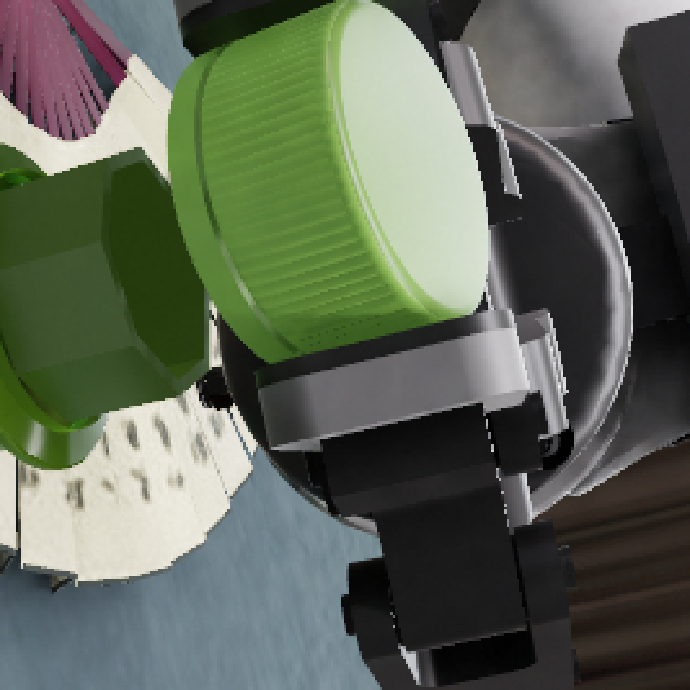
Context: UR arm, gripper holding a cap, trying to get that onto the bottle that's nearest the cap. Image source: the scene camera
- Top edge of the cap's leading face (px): x=214, y=51
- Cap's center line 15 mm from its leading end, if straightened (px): x=422, y=162
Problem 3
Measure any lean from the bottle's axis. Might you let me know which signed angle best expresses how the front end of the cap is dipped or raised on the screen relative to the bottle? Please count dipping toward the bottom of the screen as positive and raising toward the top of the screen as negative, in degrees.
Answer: +2°
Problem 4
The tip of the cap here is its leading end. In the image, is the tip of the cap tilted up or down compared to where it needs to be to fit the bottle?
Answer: down
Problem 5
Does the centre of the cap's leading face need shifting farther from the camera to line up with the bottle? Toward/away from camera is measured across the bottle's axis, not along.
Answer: Yes
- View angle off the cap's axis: 62°
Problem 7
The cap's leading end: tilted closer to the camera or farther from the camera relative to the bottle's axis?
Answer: Farther
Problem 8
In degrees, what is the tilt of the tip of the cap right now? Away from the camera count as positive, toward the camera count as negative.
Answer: +12°
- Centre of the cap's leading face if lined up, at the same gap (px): x=279, y=233
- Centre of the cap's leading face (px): x=266, y=209
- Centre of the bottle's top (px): x=160, y=267
